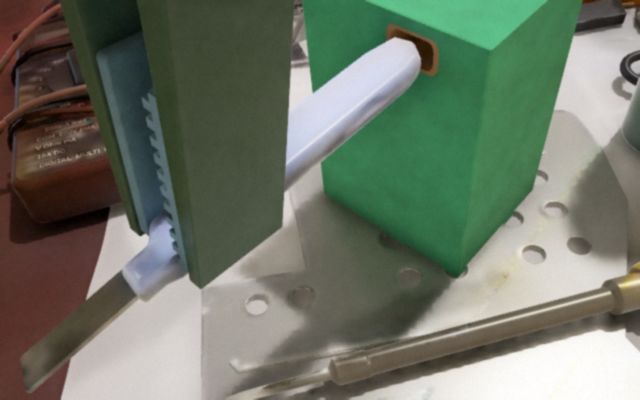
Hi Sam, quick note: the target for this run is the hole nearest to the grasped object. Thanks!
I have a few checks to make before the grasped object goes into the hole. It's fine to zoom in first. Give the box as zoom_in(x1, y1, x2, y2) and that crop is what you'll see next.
zoom_in(260, 0, 480, 220)
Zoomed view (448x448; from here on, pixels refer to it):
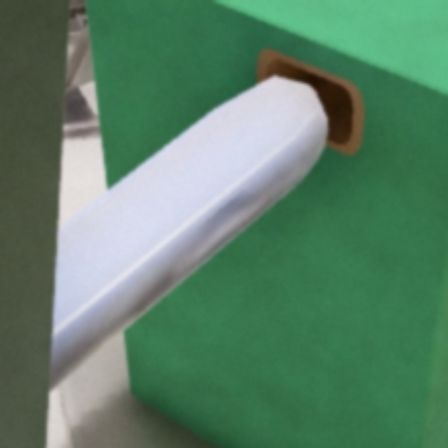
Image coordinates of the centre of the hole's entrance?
[308, 102]
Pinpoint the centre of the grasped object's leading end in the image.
[307, 102]
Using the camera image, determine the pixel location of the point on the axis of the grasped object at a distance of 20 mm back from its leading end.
[209, 181]
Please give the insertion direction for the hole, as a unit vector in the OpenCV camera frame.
[0.67, -0.60, 0.45]
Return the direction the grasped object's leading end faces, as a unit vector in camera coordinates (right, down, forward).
[0.68, -0.60, 0.42]
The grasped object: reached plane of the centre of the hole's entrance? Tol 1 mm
Yes
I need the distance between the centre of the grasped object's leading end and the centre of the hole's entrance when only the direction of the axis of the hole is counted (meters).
0.001
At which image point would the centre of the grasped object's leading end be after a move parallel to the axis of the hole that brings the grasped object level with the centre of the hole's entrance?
[310, 99]
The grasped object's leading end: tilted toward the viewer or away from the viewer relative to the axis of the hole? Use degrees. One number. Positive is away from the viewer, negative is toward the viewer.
-1.5
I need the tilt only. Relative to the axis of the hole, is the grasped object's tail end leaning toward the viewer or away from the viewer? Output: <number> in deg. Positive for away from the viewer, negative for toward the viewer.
+1.5
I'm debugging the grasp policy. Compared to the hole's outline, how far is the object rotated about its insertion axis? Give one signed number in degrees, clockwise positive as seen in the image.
9.5°
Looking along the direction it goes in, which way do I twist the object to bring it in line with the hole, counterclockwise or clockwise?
Twist it 9.5° counterclockwise.
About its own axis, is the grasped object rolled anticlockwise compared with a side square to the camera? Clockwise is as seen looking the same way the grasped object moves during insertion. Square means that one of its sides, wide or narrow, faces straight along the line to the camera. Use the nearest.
Yes
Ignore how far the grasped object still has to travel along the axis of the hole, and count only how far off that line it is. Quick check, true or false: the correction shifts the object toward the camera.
False
